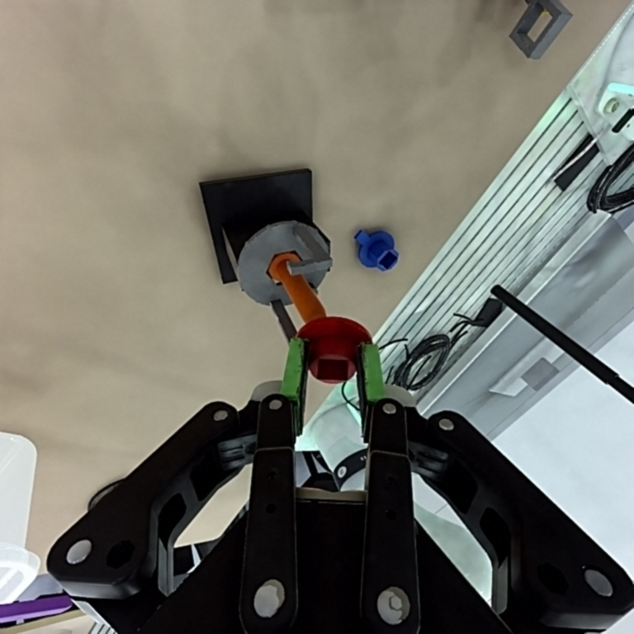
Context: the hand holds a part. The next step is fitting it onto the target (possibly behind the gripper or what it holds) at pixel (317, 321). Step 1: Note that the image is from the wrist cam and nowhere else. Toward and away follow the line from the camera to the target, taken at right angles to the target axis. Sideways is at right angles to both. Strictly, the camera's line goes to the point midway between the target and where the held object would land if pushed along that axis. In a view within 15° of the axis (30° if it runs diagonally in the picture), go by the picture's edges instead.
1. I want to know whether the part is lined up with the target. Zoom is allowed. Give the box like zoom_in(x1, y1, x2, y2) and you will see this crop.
zoom_in(280, 270, 400, 390)
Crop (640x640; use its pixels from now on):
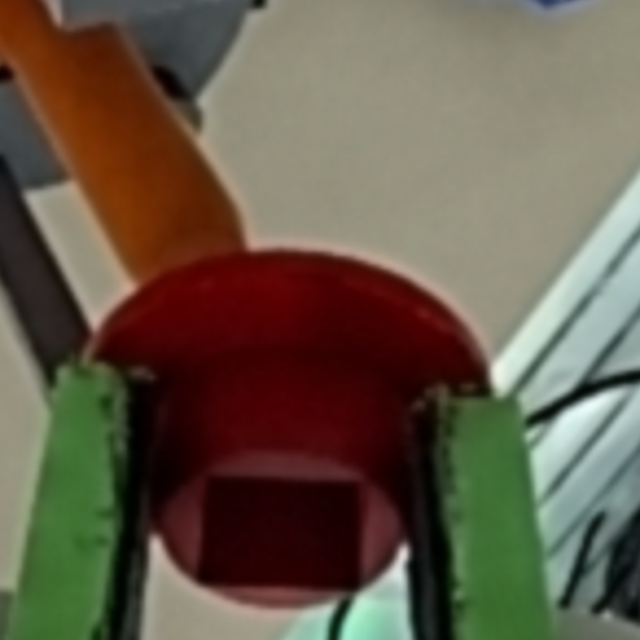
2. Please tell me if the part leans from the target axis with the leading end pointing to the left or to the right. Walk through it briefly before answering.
Leading end at [284, 404]
10 mm back along its center line: [281, 483]
If it were straight, that would be at [328, 478]
The difference has a component of 42.7 px to the left
At about 10.94 px/mm, that's 42.7 / 10.94 = 3.9 mm
Its back end leans asin(3.9 / 10) = 23° that way, so its leading end points to the right
So: Right
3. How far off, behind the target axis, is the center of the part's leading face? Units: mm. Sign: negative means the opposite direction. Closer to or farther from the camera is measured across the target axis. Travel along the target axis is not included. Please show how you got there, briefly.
Leading end at [284, 404], target at [201, 273]
Gap along the axis ≈ 20.7 mm
Pushed straight on, it lands at [203, 271]
Its miss has a component of 0.7 px toward the viewer
Scale that way ≈ 6.71 px/mm
Offset = 0.7 / 6.71 = 0.1 mm
So: -0.1
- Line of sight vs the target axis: 46°
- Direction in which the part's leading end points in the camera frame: [0.06, -0.65, 0.76]
